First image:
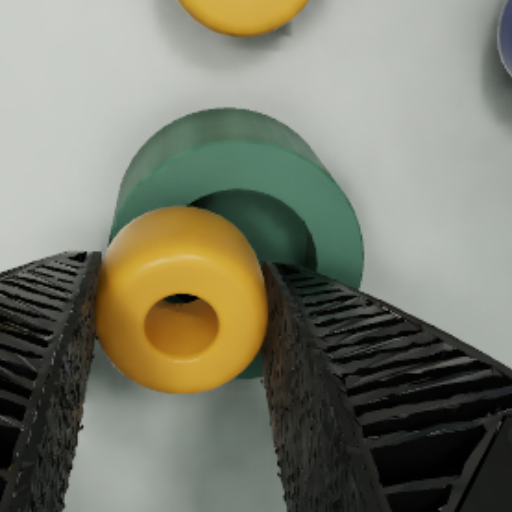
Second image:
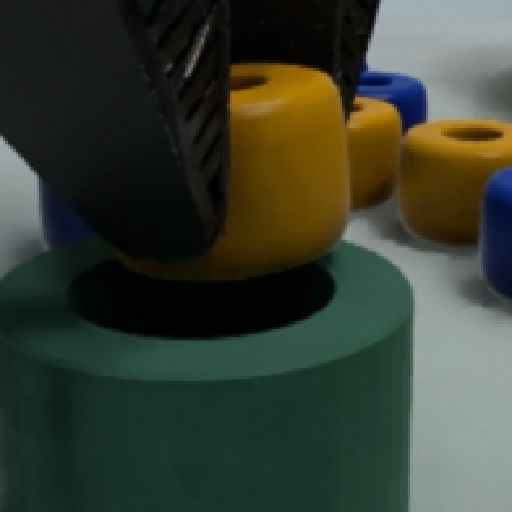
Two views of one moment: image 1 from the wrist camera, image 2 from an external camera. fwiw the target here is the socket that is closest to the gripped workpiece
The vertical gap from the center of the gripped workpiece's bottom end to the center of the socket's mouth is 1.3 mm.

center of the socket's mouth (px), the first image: (235, 268)
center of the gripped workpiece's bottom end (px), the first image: (179, 273)
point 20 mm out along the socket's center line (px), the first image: (245, 314)
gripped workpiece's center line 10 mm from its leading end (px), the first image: (180, 300)
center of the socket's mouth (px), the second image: (202, 287)
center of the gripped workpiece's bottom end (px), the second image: (232, 247)
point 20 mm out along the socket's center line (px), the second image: (197, 106)
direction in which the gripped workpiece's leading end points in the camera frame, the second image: [0.07, 0.95, 0.30]
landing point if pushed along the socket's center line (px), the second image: (232, 258)
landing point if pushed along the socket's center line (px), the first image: (179, 270)
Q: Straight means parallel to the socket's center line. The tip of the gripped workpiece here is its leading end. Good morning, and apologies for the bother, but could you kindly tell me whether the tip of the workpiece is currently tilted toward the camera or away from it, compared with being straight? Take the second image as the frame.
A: Toward
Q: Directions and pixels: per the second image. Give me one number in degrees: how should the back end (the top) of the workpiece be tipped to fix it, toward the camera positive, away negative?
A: +1.7°
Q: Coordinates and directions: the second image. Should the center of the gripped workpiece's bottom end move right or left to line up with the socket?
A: left
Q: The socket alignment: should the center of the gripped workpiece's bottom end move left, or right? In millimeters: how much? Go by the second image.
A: left, 3 mm
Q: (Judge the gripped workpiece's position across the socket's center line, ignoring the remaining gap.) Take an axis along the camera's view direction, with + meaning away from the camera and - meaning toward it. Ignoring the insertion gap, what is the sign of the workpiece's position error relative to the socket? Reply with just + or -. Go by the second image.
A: +
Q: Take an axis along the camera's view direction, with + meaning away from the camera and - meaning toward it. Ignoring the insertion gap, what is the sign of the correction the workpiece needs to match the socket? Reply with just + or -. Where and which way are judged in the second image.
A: -
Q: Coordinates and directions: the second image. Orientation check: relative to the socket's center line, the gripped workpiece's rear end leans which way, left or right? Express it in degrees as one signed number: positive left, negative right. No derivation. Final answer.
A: 4.5
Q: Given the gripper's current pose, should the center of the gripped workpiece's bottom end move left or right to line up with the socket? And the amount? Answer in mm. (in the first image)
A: right, 10 mm
